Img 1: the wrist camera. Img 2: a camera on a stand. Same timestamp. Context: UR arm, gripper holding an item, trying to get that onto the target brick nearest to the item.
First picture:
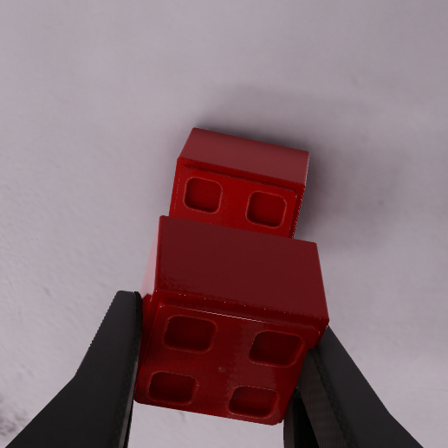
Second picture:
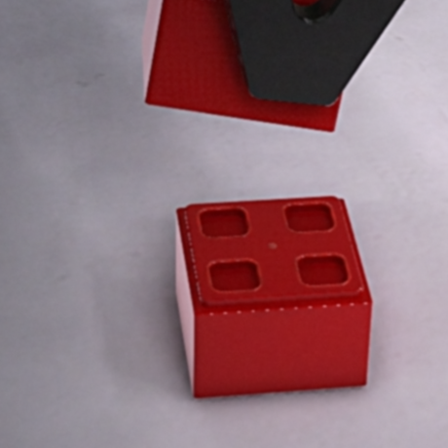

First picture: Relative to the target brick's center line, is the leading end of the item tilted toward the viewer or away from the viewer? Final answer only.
Toward

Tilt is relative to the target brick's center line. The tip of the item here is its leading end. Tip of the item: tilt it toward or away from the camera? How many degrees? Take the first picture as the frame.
Away, 10°

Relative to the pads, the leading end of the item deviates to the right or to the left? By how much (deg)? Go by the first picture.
1° left

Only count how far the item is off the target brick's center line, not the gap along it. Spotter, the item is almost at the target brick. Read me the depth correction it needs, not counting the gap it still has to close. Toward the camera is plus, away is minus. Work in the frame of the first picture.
-7.0 mm

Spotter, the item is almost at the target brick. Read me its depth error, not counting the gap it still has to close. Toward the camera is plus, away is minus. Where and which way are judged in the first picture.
+7.0 mm

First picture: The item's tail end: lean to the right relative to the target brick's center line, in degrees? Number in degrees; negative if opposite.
12

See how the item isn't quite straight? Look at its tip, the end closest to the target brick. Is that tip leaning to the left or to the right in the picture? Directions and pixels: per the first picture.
Left

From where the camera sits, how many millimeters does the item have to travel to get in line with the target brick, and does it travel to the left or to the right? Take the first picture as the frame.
1.5 mm, to the left

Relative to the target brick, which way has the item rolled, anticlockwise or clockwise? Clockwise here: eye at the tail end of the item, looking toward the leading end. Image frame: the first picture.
Clockwise
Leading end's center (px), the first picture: (220, 283)
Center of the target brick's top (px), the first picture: (229, 229)
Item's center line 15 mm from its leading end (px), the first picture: (221, 343)
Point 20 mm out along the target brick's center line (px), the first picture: (215, 274)
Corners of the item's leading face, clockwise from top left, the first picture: (159, 214), (318, 242), (274, 345), (132, 321)
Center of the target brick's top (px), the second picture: (272, 245)
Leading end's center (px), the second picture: (235, 85)
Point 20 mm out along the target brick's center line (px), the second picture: (275, 152)
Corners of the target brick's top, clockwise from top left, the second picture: (183, 202), (339, 193), (365, 290), (200, 301)
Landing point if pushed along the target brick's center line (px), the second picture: (232, 241)
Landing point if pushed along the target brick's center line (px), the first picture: (241, 207)

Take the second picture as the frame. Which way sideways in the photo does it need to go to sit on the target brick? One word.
right

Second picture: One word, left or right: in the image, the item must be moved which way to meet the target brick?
right

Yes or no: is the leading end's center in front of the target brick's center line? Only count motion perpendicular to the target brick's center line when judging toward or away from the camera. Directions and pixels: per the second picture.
No
